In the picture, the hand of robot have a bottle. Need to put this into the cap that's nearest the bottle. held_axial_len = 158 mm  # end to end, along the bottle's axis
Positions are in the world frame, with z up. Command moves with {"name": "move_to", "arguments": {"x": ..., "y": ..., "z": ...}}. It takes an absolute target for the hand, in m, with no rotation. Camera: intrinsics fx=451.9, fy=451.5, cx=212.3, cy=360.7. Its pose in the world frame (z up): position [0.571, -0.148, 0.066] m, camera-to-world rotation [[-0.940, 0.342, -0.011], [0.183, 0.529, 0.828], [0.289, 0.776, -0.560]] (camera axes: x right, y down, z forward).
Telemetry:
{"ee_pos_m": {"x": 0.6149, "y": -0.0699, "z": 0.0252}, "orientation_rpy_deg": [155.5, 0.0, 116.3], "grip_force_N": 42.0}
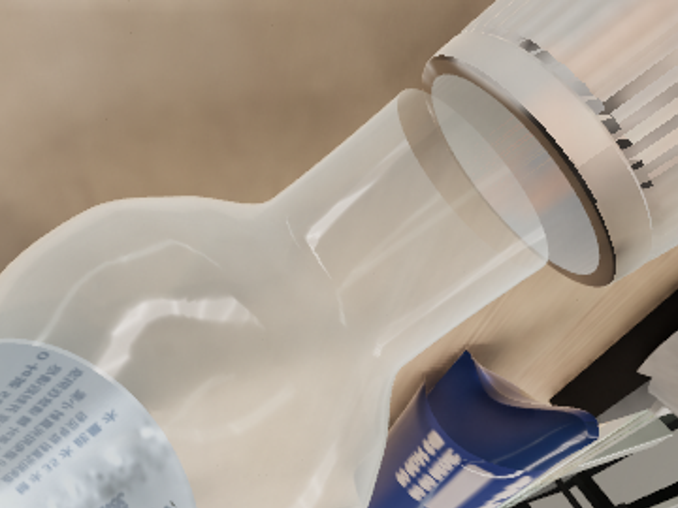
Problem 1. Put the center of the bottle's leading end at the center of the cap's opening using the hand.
{"name": "move_to", "arguments": {"x": 0.6114, "y": -0.0704, "z": 0.0272}}
